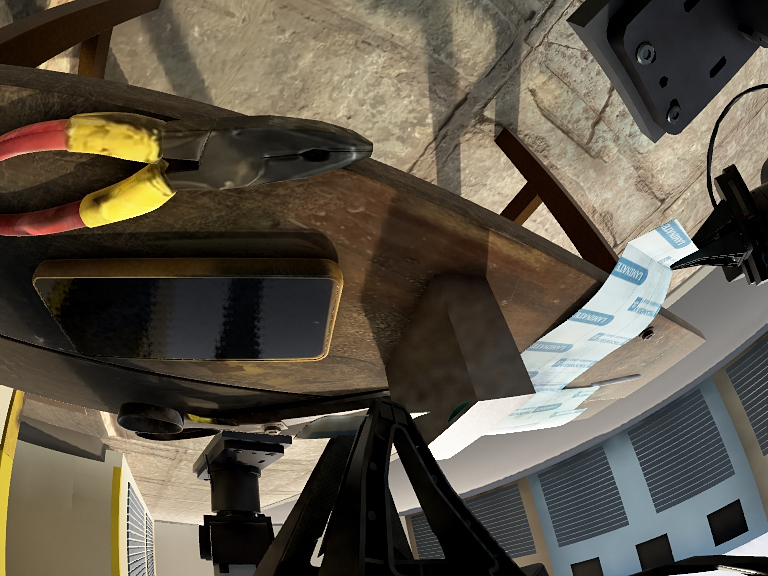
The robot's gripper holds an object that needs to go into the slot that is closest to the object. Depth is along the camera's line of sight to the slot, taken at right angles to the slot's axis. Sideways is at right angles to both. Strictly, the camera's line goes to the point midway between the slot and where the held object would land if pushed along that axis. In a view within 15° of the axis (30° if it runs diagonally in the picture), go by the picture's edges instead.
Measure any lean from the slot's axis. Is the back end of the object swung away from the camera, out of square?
No
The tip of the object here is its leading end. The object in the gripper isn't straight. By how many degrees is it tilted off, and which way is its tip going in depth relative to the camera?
26°, tip away from the camera
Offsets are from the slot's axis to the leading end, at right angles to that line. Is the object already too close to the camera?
Yes
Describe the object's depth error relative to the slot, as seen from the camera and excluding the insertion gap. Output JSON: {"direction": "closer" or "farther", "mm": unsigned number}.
{"direction": "closer", "mm": 10}
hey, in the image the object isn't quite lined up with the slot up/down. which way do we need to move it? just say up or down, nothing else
up
